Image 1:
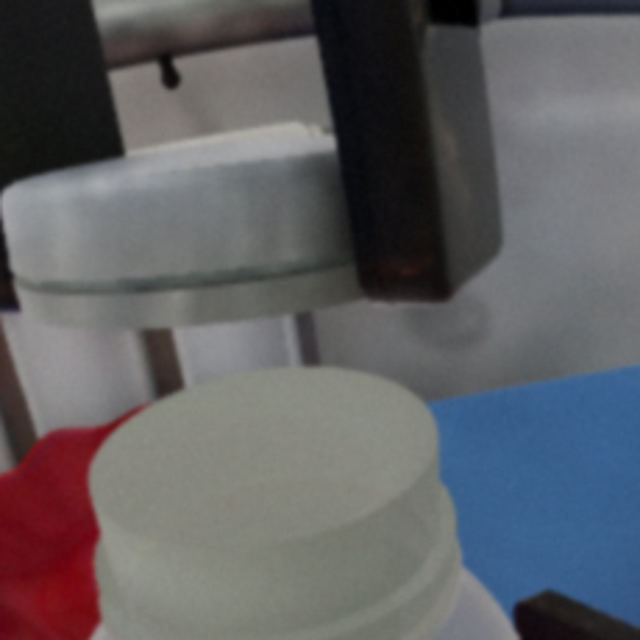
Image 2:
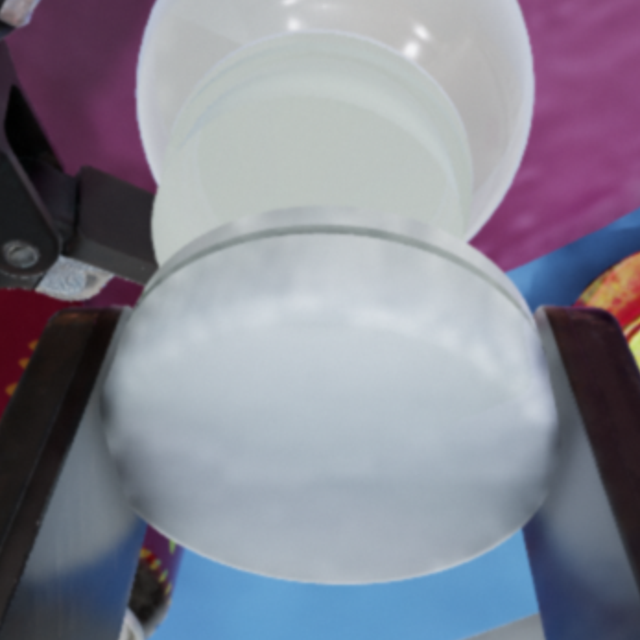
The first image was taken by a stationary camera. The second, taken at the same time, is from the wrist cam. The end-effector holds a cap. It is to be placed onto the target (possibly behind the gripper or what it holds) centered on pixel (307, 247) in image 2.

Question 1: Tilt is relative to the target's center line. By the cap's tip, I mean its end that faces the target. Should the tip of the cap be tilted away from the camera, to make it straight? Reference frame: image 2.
Yes

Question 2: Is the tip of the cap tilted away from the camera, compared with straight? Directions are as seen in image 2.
No

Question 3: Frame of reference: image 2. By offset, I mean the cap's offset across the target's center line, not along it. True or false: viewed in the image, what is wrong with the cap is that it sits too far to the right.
True

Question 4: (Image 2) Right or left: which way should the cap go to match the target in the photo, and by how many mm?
Left, 4 mm

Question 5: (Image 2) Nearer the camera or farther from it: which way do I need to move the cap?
Nearer the camera.

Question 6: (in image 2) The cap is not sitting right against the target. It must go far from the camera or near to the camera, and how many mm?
Near to the camera, by 4 mm.
